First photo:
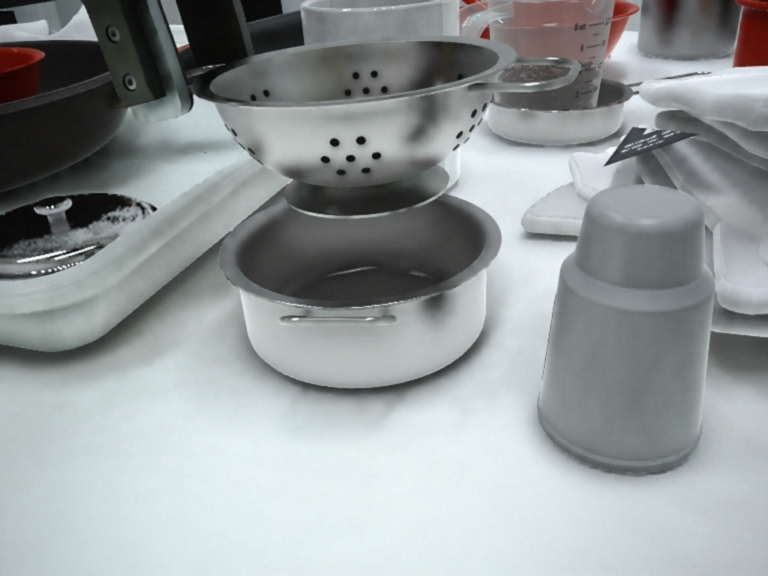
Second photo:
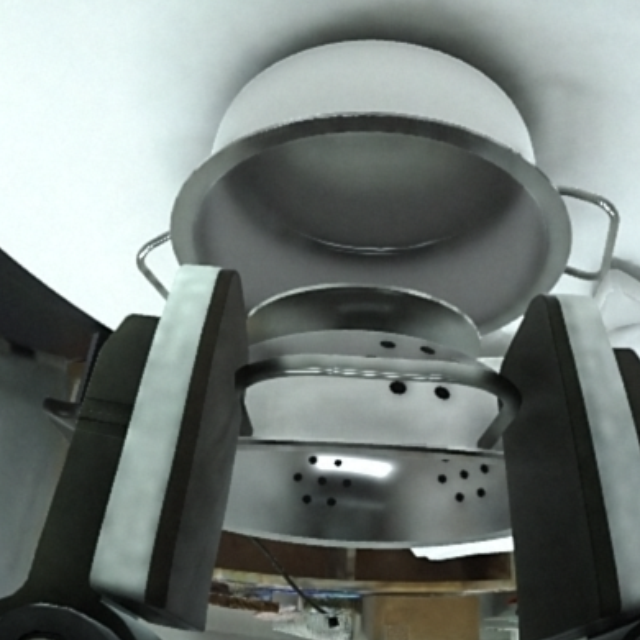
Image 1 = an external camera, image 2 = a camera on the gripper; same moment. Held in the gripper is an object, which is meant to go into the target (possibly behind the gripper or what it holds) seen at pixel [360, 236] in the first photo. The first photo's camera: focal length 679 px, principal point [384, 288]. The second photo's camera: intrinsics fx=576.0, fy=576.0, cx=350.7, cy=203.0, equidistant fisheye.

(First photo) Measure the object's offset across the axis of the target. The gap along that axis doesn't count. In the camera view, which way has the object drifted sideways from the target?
To the right
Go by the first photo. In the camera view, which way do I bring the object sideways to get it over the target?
To the left
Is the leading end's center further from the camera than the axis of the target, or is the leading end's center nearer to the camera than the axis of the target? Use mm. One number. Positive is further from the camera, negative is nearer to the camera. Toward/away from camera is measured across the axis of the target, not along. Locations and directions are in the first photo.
-3
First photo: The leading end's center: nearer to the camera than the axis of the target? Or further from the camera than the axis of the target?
nearer
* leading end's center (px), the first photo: [366, 185]
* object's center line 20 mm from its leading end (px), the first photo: [360, 127]
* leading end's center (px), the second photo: [360, 348]
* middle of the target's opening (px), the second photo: [369, 268]
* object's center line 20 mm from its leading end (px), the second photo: [356, 427]
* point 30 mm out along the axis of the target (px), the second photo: [365, 380]
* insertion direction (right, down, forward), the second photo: [0.05, -0.76, 0.64]
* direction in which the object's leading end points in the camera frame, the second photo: [0.05, -0.75, 0.66]
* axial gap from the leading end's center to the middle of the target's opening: 20 mm
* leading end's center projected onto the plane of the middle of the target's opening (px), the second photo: [363, 278]
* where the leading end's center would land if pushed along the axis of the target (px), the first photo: [370, 239]
